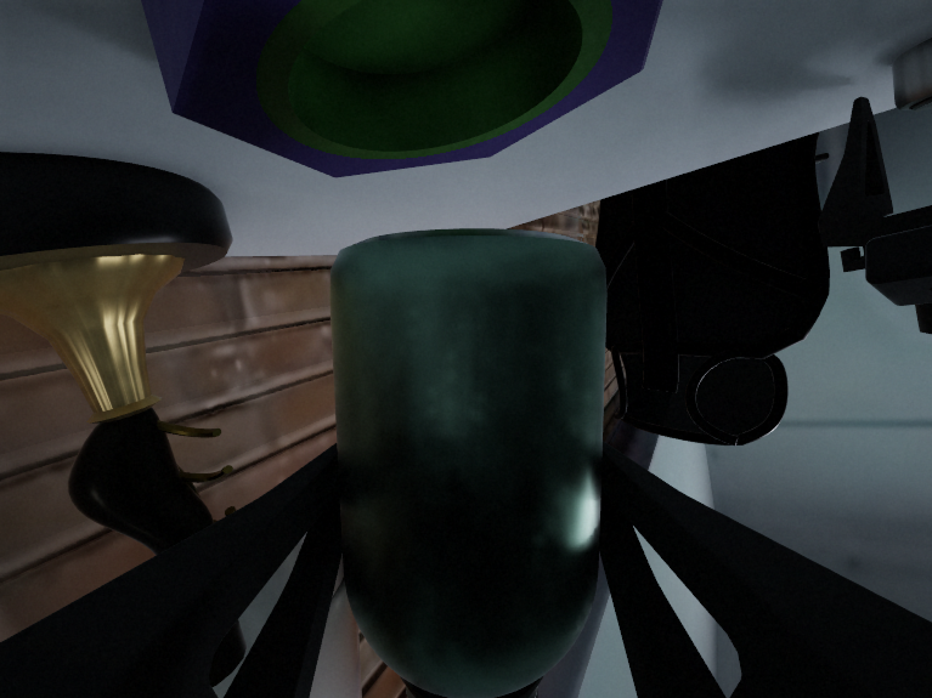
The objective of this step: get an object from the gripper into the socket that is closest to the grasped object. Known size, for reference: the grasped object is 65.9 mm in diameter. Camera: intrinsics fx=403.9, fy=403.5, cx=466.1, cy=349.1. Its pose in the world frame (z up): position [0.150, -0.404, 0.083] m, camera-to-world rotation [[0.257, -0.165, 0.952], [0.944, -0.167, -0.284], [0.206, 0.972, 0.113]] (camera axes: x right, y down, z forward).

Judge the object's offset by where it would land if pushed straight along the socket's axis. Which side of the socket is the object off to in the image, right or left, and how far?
Left, 1 mm
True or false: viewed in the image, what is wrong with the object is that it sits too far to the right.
False
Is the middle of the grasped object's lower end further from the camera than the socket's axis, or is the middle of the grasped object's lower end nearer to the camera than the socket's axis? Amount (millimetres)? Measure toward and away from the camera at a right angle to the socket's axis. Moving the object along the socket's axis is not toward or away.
3 mm nearer
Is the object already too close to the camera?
Yes
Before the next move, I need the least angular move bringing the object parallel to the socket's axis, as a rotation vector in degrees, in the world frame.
[-11, 3, 0]
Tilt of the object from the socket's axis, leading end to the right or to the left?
Right
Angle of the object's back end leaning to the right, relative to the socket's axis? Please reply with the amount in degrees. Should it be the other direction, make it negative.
-11
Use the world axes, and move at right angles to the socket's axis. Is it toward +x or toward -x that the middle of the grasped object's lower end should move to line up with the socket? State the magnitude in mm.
3 mm +x
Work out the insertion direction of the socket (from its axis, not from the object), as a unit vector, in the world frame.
[0.00, 0.00, -1.00]
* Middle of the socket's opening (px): [437, 90]
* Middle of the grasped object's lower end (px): [467, 247]
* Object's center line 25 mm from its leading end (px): [468, 347]
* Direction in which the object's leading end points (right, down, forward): [-0.01, -0.99, -0.12]
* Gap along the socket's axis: 38 mm
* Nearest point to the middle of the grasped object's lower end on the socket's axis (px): [470, 248]
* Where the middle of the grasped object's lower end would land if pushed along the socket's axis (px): [434, 84]
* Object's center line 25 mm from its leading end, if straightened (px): [487, 345]
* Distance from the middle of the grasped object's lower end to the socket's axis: 3 mm
